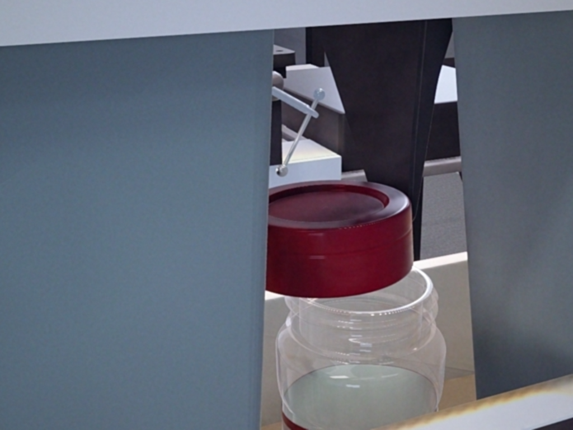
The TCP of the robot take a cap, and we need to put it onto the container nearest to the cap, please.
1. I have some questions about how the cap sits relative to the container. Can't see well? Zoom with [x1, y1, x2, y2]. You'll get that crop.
[140, 80, 490, 430]
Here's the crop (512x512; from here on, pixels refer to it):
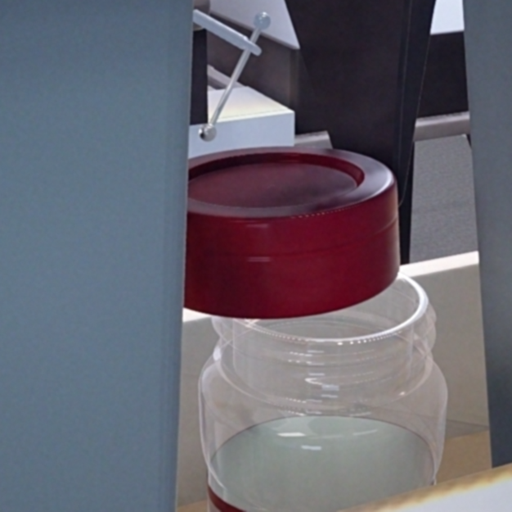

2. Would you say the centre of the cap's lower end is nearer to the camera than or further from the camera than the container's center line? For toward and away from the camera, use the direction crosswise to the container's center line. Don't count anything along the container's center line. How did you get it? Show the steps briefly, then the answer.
Bottom at (272, 268), container at (323, 295)
Gap along the axis ≈ 4.1 mm
Pushed straight on, it lands at (272, 290)
Its miss has a component of 4.7 px further from the camera
Scale that way ≈ 2.36 px/mm
Offset = 4.7 / 2.36 = 2.0 mm
=> Further

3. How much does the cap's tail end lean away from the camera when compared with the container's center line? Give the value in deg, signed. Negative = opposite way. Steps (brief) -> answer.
If it were straight, the cap would be seen about 66° from end-on
It's seen about 69° from end-on
Its tail end leans 69 - 66 = 3° further from the camera, so its bottom points nearer to the camera
=> 3

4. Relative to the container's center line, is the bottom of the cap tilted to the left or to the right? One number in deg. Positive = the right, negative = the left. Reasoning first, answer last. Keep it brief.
Bottom at (272, 268)
10 mm back along its center line: (270, 215)
If it were straight, that would be at (272, 216)
The difference has a component of 2.3 px to the left
At about 5.72 px/mm, that's 2.3 / 5.72 = 0.4 mm
Its tail end leans asin(0.4 / 10) = 2° that way, so its bottom points to the right
=> 2

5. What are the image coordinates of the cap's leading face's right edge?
(399, 265)

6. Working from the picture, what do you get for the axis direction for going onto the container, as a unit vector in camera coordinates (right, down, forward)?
[0.02, 0.94, 0.34]

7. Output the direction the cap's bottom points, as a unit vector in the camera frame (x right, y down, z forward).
[0.06, 0.95, 0.30]
